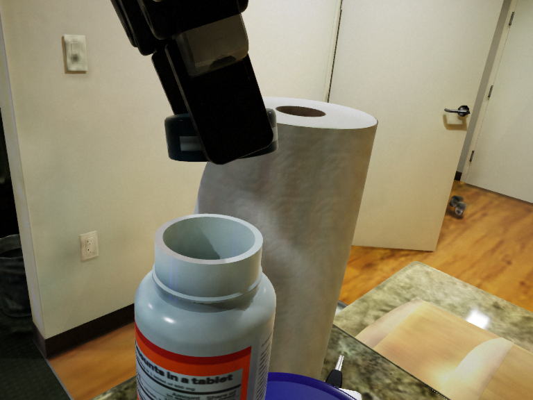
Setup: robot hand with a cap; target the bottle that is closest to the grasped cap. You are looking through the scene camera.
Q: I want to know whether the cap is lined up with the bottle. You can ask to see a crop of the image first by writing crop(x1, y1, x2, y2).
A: crop(100, 120, 310, 330)
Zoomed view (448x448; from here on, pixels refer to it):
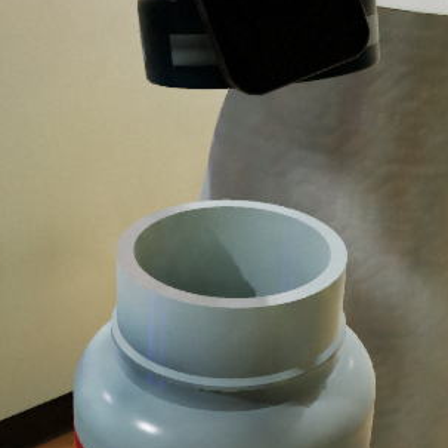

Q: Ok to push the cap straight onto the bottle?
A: Not yet. Tilt the cap's top 8 deg right and 8 deg towards the camera, pivoting on its leading end. Move the cap 3 mm left and 18 mm towards the camera. Then slide it straight on.

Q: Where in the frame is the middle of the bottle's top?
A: (233, 247)

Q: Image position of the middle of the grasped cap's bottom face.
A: (264, 68)

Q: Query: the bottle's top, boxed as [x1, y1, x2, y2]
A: [115, 199, 347, 308]

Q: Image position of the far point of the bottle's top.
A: (237, 199)

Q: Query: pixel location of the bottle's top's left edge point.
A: (116, 242)

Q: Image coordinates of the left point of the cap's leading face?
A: (147, 78)

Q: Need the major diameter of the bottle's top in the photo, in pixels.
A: 232

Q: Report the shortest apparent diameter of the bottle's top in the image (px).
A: 109

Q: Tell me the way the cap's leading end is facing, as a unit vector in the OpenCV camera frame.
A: [0.07, 0.96, 0.26]

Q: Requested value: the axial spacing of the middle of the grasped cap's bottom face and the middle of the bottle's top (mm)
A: 24

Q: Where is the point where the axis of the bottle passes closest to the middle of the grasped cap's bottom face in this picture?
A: (240, 101)
